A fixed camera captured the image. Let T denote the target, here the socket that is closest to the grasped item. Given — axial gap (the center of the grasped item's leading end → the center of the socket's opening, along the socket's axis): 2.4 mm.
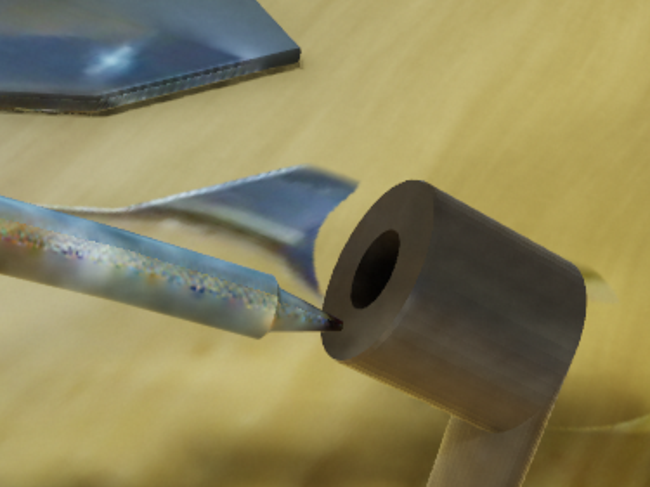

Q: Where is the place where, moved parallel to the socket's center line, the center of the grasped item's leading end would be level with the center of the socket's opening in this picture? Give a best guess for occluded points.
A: x=362, y=335

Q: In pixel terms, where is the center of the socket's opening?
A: x=375, y=269

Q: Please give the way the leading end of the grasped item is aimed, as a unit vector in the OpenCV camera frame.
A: [0.85, 0.17, 0.50]

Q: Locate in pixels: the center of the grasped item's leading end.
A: x=343, y=326

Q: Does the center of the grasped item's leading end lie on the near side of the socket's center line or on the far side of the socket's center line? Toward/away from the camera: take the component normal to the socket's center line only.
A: Near side

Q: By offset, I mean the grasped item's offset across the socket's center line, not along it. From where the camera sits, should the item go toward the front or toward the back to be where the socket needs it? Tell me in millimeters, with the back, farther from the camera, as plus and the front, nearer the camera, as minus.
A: +5 mm

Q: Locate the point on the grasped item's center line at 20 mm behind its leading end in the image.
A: x=159, y=284

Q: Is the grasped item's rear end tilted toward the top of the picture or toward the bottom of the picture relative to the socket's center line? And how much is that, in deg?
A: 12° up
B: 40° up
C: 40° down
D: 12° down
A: D

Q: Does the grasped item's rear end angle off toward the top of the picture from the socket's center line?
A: No

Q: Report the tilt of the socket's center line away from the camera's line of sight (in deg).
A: 66

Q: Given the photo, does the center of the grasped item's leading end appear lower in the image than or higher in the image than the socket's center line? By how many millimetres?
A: 7 mm lower

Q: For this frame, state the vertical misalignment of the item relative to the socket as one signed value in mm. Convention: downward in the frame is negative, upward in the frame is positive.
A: -7 mm

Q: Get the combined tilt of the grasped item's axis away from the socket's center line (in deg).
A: 12
